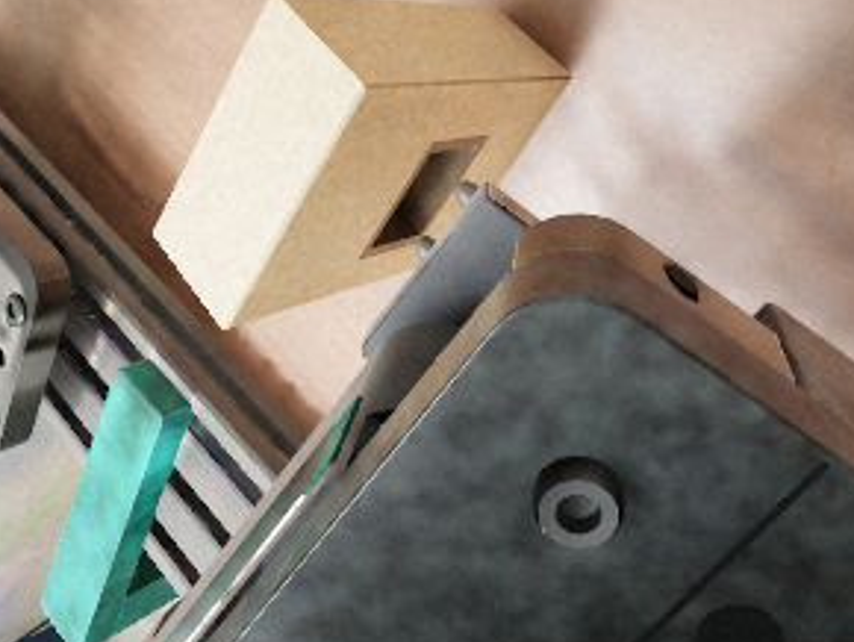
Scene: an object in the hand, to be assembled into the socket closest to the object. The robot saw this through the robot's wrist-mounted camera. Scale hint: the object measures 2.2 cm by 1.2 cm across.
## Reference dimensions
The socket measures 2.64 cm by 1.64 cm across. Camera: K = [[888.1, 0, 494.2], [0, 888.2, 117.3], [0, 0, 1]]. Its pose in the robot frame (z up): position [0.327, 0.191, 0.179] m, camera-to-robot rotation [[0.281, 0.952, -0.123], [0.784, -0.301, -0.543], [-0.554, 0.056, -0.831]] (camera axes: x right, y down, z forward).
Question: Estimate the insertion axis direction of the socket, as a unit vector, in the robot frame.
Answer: [-0.84, -0.54, 0.00]

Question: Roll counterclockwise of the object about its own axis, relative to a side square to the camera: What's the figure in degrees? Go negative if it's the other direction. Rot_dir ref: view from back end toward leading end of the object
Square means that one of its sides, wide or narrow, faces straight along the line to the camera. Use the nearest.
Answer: 26

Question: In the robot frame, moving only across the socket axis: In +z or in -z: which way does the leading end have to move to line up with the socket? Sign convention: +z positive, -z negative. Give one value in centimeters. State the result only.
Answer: -0.78
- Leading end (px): x=440, y=213

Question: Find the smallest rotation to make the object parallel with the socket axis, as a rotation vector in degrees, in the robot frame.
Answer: [-1, 1, -1]
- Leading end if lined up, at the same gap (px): x=451, y=225
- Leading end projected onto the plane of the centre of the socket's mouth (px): x=412, y=183

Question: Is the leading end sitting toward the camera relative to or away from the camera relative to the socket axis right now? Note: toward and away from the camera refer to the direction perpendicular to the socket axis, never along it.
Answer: Toward
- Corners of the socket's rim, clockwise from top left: x=431, y=152, x=479, y=145, x=419, y=235, x=369, y=248

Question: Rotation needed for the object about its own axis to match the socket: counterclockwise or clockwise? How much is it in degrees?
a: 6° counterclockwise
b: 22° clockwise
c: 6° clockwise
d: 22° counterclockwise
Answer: a

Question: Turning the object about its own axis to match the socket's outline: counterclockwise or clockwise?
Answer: Counterclockwise

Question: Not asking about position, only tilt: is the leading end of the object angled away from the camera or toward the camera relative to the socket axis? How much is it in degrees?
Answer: Away, 2°
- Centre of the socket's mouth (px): x=424, y=196
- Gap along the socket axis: 0.88 cm
